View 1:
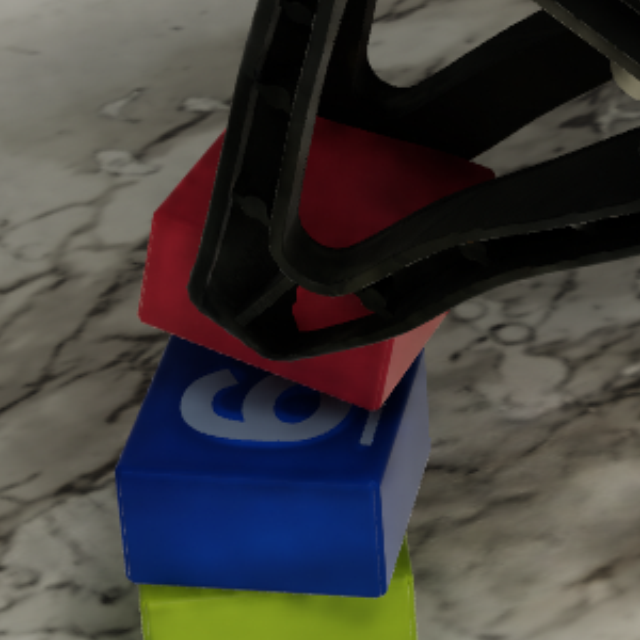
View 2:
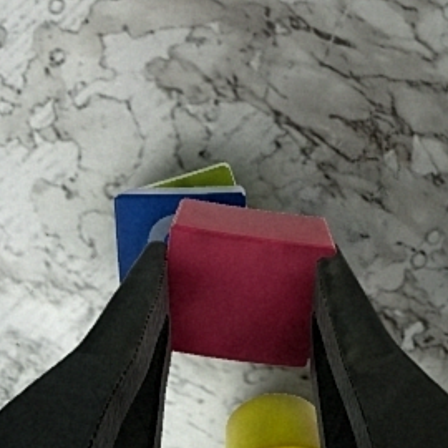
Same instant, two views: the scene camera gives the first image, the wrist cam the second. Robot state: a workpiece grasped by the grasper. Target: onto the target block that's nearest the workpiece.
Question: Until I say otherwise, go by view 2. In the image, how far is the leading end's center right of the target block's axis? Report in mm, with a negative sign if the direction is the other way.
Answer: +13.6

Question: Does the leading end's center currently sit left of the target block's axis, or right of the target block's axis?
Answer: right

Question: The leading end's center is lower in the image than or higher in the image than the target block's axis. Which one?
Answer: lower

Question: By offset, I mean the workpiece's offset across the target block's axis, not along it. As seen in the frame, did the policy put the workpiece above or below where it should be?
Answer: Below

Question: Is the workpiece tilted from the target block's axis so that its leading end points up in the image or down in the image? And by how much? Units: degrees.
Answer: up, 13 degrees

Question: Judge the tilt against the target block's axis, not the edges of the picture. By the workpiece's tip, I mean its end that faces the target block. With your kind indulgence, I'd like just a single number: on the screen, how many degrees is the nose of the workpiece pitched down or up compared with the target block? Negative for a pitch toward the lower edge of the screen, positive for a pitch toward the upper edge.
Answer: +13°

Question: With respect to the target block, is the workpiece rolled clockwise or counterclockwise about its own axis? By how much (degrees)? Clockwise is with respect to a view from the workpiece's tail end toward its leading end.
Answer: clockwise, 12 degrees

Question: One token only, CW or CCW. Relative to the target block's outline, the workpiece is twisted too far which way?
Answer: CW

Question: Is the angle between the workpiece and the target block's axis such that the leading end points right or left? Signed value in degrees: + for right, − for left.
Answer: +2

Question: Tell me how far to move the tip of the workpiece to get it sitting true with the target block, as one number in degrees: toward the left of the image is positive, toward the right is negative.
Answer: 2°

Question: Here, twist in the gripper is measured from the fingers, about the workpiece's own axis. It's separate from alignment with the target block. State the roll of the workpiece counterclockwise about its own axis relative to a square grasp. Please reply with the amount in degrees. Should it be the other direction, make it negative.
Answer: -10

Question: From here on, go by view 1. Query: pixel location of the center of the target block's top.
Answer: (271, 402)

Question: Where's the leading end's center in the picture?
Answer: (307, 299)

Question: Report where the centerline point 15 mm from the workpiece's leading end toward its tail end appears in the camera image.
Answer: (328, 191)

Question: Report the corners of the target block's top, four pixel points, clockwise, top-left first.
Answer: (171, 323), (427, 336), (379, 485), (109, 470)

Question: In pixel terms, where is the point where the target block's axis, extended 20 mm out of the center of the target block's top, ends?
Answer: (258, 246)

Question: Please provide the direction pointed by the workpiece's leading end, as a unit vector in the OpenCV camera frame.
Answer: [-0.16, 0.78, 0.61]

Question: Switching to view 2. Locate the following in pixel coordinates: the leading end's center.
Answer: (243, 268)

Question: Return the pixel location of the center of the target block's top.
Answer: (182, 257)

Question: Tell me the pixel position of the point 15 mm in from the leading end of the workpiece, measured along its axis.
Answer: (242, 304)

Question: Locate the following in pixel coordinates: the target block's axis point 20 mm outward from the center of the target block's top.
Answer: (172, 281)

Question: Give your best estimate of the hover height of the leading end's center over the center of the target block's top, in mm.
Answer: 5.1 mm

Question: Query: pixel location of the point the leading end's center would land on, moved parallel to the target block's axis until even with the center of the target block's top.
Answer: (243, 262)

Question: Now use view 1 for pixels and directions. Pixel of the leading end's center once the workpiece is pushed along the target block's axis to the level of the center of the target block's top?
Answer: (310, 338)
